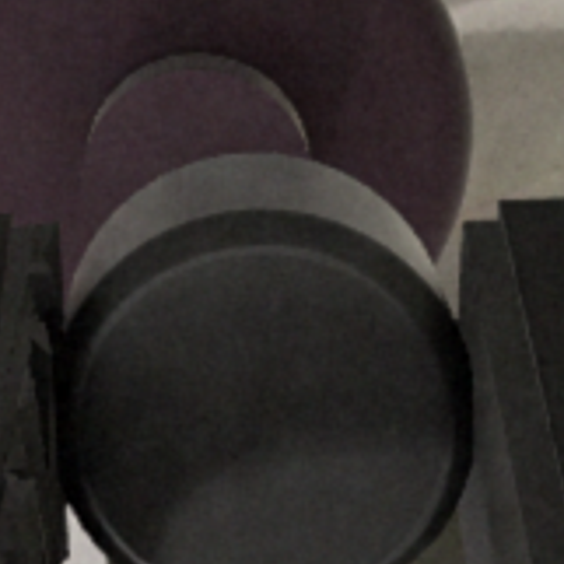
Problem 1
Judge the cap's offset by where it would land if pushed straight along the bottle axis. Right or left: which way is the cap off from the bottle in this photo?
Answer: It's off to the right.
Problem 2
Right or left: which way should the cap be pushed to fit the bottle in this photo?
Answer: It should be pushed to the left.
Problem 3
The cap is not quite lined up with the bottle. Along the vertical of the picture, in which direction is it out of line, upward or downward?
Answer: Downward
